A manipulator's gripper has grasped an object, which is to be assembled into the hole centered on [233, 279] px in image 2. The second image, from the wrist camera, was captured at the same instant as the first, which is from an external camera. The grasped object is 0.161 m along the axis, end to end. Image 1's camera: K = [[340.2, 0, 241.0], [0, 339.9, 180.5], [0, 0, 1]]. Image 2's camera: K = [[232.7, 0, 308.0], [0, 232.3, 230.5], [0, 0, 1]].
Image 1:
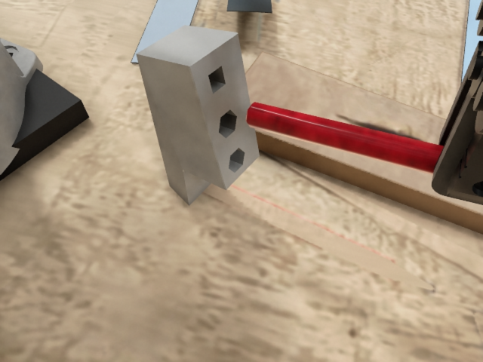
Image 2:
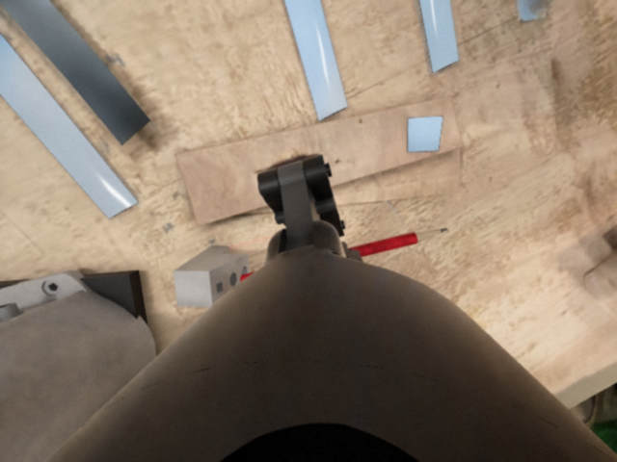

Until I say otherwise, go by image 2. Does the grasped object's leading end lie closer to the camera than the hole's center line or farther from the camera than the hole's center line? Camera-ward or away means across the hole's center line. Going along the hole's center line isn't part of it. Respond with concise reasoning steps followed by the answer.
Image 2: leading end at (242, 280), hole at (233, 279)
Image 1: leading end at (249, 114), hole at (228, 124)
Let g be the gap along the axis, d the offset away from image 2's camera, and s the offset downward in image 2
s ≈ 1.2 mm
In image 2 it looks 6.7 mm out along the axis: 0.87 g + 0.49 d = 6.7
In image 1 it looks -6.2 mm across the axis (down is positive): 0.89 d + 0.46 s = -6.2
Solving: g = 12.0 mm, d = -7.6 mm
Answer: closer
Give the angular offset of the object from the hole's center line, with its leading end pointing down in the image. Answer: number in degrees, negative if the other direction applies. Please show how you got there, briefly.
Leading end at (242, 280)
50 mm back along its center line: (302, 266)
If it were straight, that would be at (303, 281)
The difference has a component of 15.5 px up in the image
At about 1.32 px/mm, that's 15.5 / 1.32 = 11.7 mm
Its back end leans asin(11.7 / 50) = 14° that way, so its leading end points down in the image
Answer: 14
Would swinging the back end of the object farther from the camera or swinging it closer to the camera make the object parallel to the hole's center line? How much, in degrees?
closer, 3°
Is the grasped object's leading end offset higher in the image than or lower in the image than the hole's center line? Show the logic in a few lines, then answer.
Leading end at (242, 280), hole at (233, 279)
Gap along the axis ≈ 12.0 mm
Pushed straight in, it lands at (228, 280)
Its miss has a component of 1.5 px down in the image
Scale that way ≈ 1.24 px/mm
Offset = 1.5 / 1.24 = 1.2 mm
Answer: lower
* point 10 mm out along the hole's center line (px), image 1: (246, 130)
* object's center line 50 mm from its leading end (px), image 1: (386, 148)
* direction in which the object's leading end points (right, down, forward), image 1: [-0.90, -0.29, 0.33]
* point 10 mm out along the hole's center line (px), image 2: (244, 279)
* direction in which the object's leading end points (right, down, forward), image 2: [-0.96, 0.25, 0.09]
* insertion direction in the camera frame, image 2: [-0.98, 0.03, 0.20]
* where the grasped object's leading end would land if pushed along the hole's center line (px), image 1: (226, 107)
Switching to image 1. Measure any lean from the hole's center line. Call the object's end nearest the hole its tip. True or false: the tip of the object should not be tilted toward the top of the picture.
False
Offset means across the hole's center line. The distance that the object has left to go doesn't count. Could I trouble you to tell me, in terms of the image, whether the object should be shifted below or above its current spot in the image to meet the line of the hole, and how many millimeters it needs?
Below, 6.3 mm
